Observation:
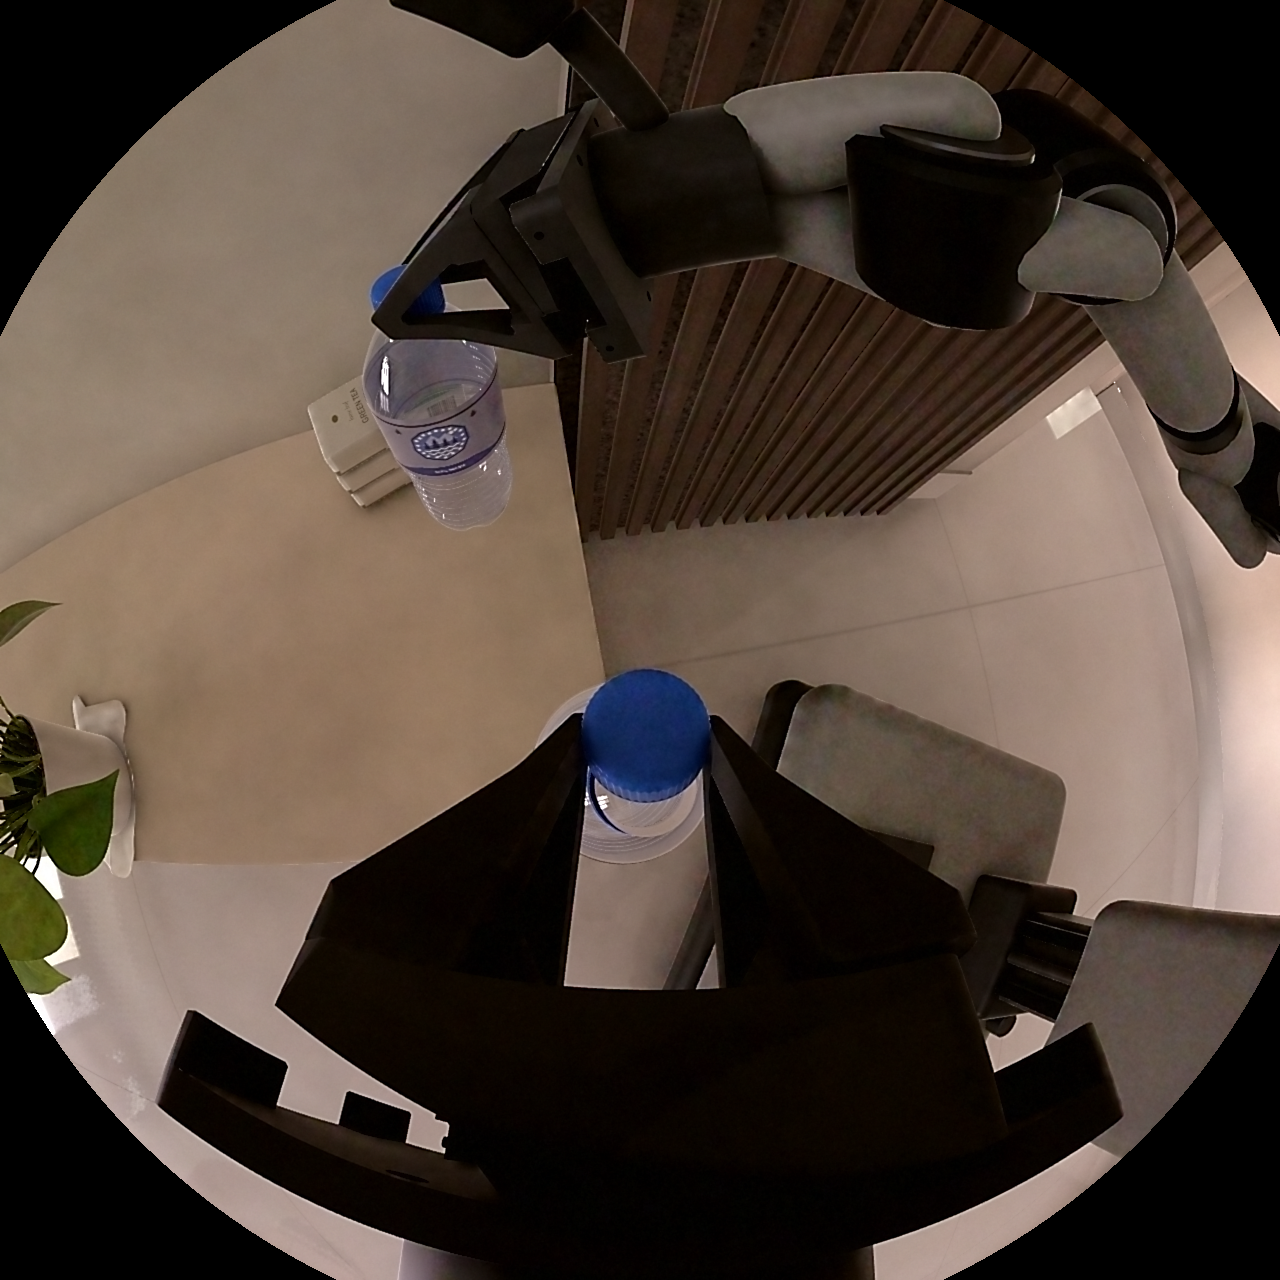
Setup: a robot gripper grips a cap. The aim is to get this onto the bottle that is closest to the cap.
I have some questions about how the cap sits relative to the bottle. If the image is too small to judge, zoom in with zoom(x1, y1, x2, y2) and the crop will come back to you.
zoom(480, 580, 800, 900)
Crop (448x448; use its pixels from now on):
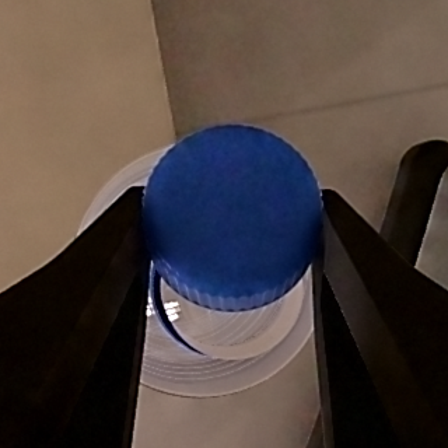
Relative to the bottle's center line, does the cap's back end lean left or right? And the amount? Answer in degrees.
8° left
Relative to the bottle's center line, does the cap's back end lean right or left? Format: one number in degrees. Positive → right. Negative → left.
-8
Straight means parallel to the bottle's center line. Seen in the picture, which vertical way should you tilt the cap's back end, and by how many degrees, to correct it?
Down, 16°
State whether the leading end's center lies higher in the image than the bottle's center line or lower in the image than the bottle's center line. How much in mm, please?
11.8 mm higher
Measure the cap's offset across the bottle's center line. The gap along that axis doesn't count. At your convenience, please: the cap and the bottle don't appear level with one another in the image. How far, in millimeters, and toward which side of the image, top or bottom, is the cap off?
Toward the top, 11.8 mm
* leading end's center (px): (232, 227)
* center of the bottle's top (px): (234, 291)
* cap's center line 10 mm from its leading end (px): (232, 211)
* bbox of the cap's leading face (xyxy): [145, 148, 317, 312]
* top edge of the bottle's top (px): (234, 221)
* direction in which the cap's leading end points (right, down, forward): [0.01, 0.46, 0.89]
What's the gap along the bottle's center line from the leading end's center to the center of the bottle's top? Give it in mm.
Unclear when looking along the axis: roughly 4 to 17 mm. A look from the side would help.
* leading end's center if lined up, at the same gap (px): (241, 295)
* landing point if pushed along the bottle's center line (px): (226, 227)
